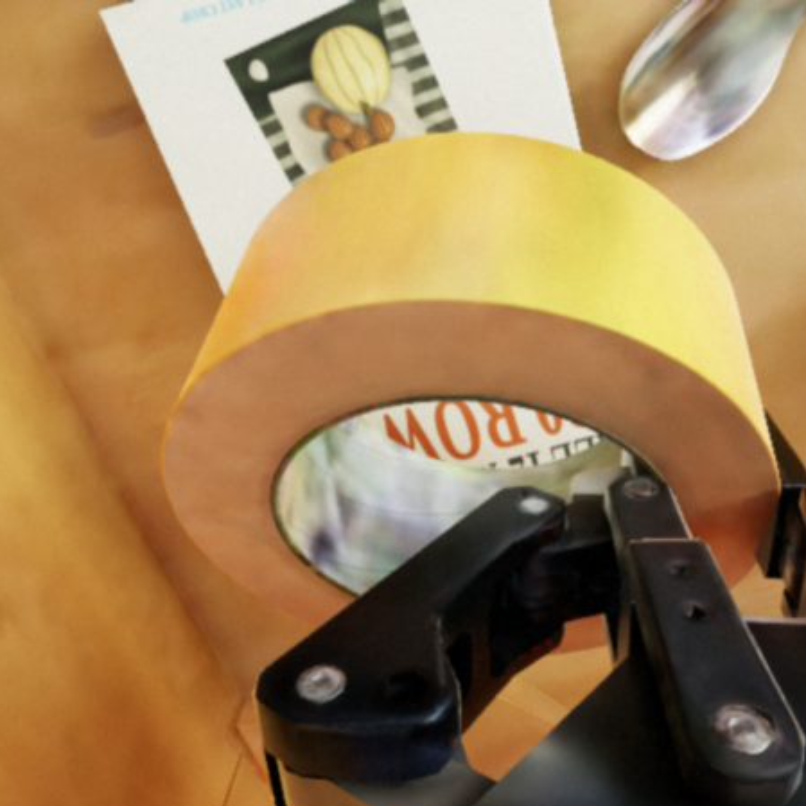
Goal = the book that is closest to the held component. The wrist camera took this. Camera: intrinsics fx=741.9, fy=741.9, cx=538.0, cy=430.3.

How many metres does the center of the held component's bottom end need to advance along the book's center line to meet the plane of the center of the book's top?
Hard to tell when looking along the axis: roughly 0.0320 to 0.0540 m. A look from the side would help.
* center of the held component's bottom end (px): (488, 369)
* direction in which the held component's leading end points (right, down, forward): [0.03, -0.76, 0.65]
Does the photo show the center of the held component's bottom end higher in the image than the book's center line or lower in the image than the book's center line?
lower
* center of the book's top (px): (427, 303)
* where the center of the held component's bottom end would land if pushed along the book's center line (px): (483, 323)
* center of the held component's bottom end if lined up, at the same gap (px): (419, 346)
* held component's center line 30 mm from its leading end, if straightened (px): (493, 417)
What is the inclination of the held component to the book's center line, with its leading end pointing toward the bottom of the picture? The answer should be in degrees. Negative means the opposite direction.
-25.5
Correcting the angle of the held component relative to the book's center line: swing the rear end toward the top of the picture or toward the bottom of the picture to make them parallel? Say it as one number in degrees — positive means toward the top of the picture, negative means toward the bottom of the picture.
25.5
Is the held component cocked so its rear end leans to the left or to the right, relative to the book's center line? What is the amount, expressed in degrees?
left, 6.4°
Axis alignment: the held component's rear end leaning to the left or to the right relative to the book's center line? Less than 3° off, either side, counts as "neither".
left
